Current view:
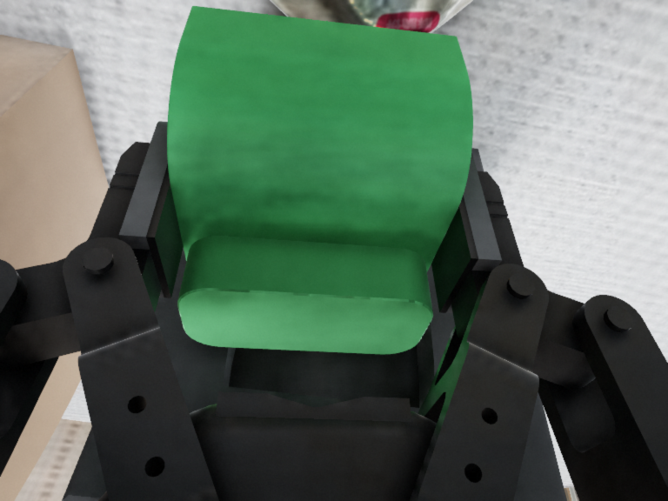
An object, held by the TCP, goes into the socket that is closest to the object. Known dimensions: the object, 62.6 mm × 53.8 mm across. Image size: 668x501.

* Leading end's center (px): (305, 269)
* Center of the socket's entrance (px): (335, 318)
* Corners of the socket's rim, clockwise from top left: (251, 245), (425, 267), (438, 410), (218, 385)
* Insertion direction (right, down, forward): [-0.13, 0.67, 0.73]
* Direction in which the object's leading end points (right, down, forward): [-0.12, 0.60, 0.79]
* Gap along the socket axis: 16.9 mm
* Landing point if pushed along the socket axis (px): (300, 302)
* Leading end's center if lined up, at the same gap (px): (342, 286)

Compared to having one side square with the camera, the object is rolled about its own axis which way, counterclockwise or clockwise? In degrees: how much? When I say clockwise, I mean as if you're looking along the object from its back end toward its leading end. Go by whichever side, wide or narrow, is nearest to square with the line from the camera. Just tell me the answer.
Counterclockwise, 4 deg

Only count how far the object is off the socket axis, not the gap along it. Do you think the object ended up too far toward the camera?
No

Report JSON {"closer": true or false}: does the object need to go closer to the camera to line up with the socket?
{"closer": true}

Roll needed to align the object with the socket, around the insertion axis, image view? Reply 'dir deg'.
cw 4

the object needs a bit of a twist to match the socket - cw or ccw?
cw

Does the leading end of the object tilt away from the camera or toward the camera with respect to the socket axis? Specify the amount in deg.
Away, 5 deg

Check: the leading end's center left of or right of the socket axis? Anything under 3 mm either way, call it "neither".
Left
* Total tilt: 5 deg
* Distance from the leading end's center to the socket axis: 12.6 mm
